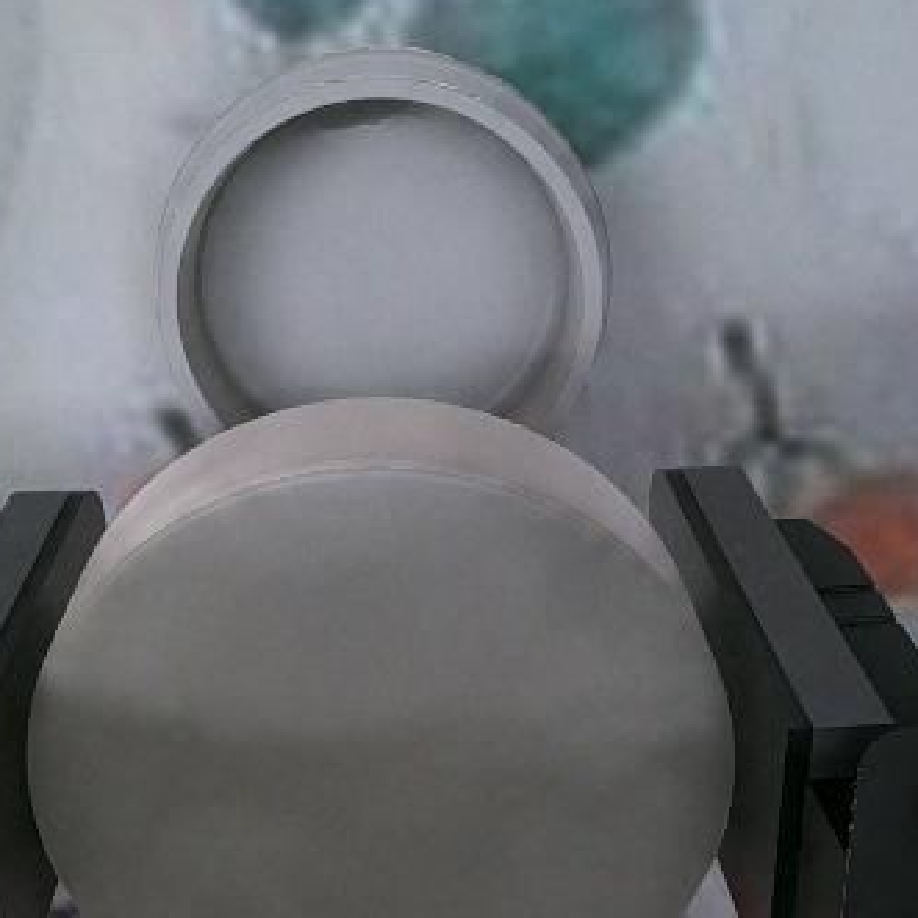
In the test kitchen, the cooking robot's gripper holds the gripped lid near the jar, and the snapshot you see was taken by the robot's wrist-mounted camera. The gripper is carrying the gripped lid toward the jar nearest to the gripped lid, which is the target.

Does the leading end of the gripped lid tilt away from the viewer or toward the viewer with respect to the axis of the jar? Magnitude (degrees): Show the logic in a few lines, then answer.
If it were straight, the gripped lid would be seen about 27° from end-on
It's seen about 34° from end-on
Its back end leans 34 - 27 = 7° away from the viewer, so its leading end points toward the viewer
Answer: 7° toward
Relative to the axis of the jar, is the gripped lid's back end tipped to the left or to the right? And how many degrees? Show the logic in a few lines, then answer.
Leading end at (380, 691)
10 mm back along its center line: (379, 770)
If it were straight, that would be at (378, 756)
The difference has a component of 1.0 px to the right
At about 13.7 px/mm, that's 1.0 / 13.7 = 0.1 mm
Its back end leans asin(0.1 / 10) = 1° that way, so its leading end points to the left
Answer: 1° right
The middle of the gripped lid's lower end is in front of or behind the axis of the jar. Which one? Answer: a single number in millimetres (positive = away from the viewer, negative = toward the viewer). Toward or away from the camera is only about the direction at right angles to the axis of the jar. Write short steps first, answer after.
Leading end at (380, 691), jar at (379, 305)
Gap along the axis ≈ 28.1 mm
Pushed straight on, it lands at (384, 560)
Its miss has a component of 254.5 px away from the viewer
Scale that way ≈ 9.79 px/mm
Offset = 254.5 / 9.79 = 26.0 mm
Answer: 26.0
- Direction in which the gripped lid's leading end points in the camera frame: [0.02, -0.34, 0.94]
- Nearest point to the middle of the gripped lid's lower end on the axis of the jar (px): (374, 376)
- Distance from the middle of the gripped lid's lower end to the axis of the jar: 26.0 mm
